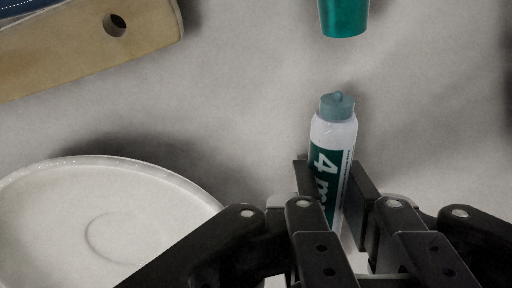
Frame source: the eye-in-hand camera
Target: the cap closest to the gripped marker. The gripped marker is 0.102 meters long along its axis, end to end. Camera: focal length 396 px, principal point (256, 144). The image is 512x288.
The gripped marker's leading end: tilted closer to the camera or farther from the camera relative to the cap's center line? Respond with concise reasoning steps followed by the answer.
Leading end at (338, 90)
50 mm back along its center line: (324, 197)
If it were straight, that would be at (342, 192)
The difference has a component of 6.4 px closer to the camera
At about 1.61 px/mm, that's 6.4 / 1.61 = 4.0 mm
Its back end leans asin(4.0 / 50) = 5° that way, so its leading end points farther from the camera
=> Farther
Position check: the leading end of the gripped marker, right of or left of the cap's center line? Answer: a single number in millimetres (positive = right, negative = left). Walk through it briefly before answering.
Leading end at (338, 90), cap at (344, 29)
Gap along the axis ≈ 22.6 mm
Pushed straight in, it lands at (336, 30)
Its miss has a component of 7.5 px left
Scale that way ≈ 3.14 px/mm
Offset = 7.5 / 3.14 = 2.4 mm
=> -2.4
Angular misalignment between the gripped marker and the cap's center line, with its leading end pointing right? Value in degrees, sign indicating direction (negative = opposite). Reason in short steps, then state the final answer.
Leading end at (338, 90)
50 mm back along its center line: (324, 197)
If it were straight, that would be at (342, 192)
The difference has a component of 17.2 px left
At about 2.37 px/mm, that's 17.2 / 2.37 = 7.3 mm
Its back end leans asin(7.3 / 50) = 8° that way, so its leading end points right
=> 8
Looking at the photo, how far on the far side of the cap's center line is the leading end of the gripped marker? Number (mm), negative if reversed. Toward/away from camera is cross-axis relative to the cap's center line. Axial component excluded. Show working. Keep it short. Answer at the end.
Leading end at (338, 90), cap at (344, 29)
Gap along the axis ≈ 22.6 mm
Pushed straight in, it lands at (336, 30)
Its miss has a component of 0.3 px farther from the camera
Scale that way ≈ 1.11 px/mm
Offset = 0.3 / 1.11 = 0.3 mm
=> 0.3
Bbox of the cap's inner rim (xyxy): [323, 22, 365, 37]
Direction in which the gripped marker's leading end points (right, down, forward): [0.01, -0.85, -0.53]
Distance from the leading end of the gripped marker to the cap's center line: 2.4 mm
